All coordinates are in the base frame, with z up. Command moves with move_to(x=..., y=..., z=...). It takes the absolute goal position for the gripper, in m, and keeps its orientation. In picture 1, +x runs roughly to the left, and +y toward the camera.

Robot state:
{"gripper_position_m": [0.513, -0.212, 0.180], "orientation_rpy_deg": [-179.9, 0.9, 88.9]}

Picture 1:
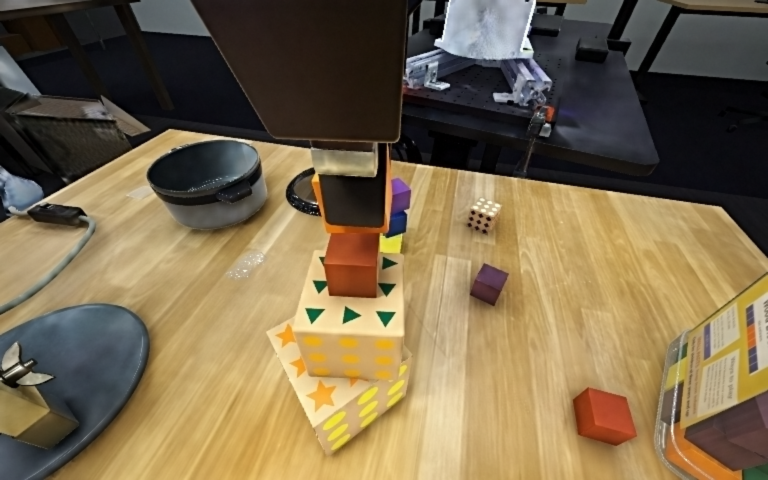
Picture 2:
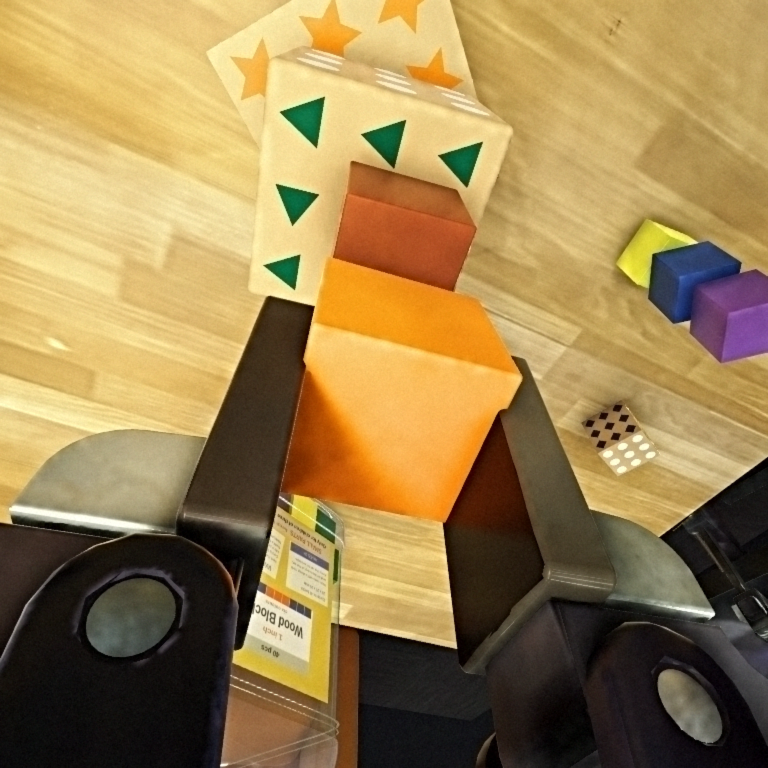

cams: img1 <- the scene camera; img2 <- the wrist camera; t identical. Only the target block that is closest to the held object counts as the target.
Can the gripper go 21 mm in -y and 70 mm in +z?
move_to(x=0.513, y=-0.233, z=0.250)
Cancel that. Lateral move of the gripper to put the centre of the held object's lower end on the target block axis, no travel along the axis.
move_to(x=0.518, y=-0.214, z=0.180)
